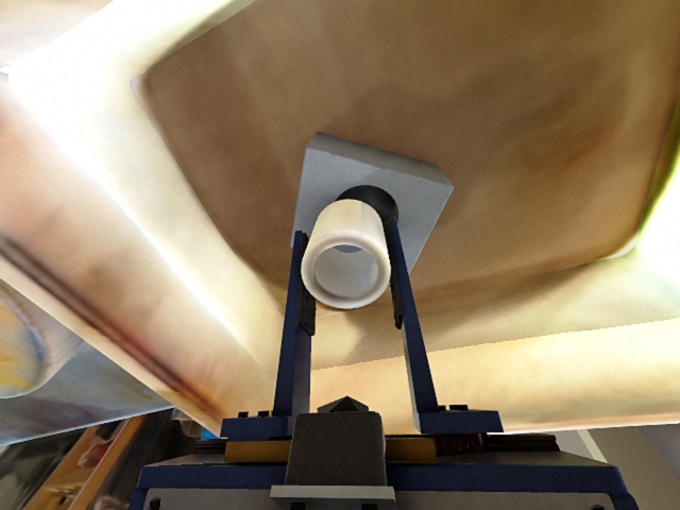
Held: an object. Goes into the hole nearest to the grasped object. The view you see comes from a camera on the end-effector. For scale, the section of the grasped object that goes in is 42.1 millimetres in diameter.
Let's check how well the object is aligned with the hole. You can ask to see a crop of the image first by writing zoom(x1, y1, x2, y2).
zoom(250, 120, 440, 310)
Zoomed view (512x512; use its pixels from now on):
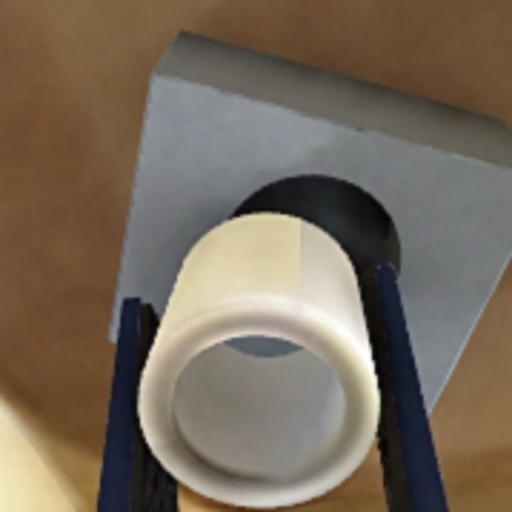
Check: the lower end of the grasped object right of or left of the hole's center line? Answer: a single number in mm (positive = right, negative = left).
-9.5
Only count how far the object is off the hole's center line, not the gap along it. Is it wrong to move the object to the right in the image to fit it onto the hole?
No
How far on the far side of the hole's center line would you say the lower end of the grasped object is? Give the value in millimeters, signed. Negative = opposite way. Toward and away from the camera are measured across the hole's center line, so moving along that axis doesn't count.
+5.2
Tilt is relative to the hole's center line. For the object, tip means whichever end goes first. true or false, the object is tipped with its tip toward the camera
false
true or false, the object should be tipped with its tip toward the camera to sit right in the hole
true
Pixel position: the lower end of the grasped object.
(266, 299)
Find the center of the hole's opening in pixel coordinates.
(308, 263)
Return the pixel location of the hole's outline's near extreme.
(312, 174)
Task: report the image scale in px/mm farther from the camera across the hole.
3.8
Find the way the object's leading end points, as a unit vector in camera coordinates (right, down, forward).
[0.06, -0.50, 0.87]
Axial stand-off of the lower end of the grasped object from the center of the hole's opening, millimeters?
8.7 mm
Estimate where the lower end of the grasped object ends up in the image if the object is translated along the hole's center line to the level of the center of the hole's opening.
(268, 282)
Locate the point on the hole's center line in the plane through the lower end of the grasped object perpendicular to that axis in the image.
(308, 280)
